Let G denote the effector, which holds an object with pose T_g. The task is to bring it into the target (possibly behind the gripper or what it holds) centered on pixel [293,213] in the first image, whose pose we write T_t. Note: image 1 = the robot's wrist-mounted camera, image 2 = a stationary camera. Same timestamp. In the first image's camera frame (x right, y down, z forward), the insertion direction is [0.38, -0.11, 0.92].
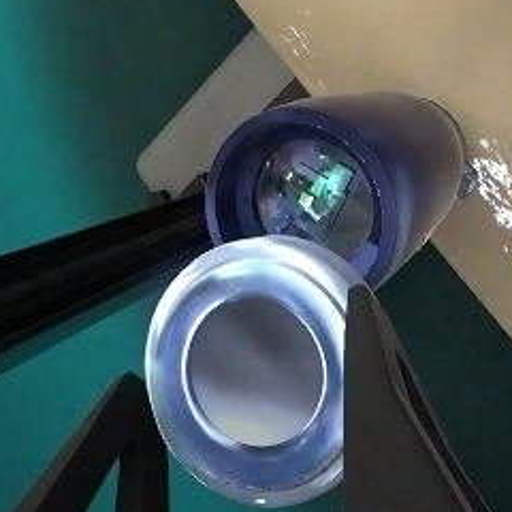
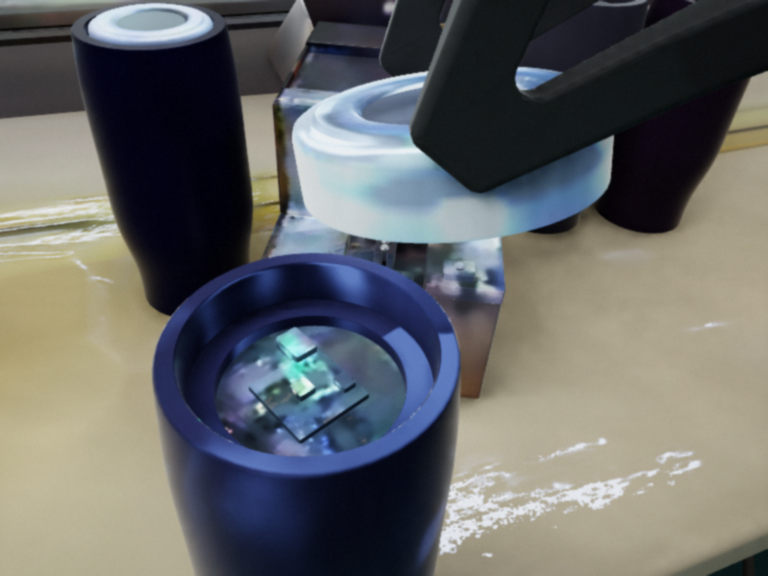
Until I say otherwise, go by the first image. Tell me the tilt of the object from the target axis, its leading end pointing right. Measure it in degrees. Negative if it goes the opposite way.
-6
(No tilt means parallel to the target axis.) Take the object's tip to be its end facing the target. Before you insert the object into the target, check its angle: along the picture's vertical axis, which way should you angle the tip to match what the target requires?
Up
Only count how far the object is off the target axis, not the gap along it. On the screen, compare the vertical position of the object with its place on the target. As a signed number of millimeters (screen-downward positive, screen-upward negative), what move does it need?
-24.9 mm
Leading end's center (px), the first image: (277, 353)
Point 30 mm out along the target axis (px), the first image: (247, 238)
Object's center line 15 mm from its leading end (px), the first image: (253, 371)
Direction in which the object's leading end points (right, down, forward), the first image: [0.26, 0.10, 0.96]
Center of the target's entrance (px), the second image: (310, 343)
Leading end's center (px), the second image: (451, 176)
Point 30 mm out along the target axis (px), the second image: (305, 241)
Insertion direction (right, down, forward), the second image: [-0.05, 0.76, 0.65]
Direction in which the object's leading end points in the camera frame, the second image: [0.11, 0.86, 0.50]
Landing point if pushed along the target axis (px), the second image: (430, 330)
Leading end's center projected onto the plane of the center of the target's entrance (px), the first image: (338, 291)
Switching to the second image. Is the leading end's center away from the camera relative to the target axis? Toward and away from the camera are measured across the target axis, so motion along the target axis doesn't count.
Yes
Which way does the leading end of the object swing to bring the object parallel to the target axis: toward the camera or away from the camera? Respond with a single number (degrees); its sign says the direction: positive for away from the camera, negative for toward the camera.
10
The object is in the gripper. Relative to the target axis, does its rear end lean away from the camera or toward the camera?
Away
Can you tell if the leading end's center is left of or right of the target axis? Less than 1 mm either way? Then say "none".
Right
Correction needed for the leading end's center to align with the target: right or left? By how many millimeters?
Left, 28.9 mm
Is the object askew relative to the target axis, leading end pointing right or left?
Right
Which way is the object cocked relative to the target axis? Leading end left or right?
Right
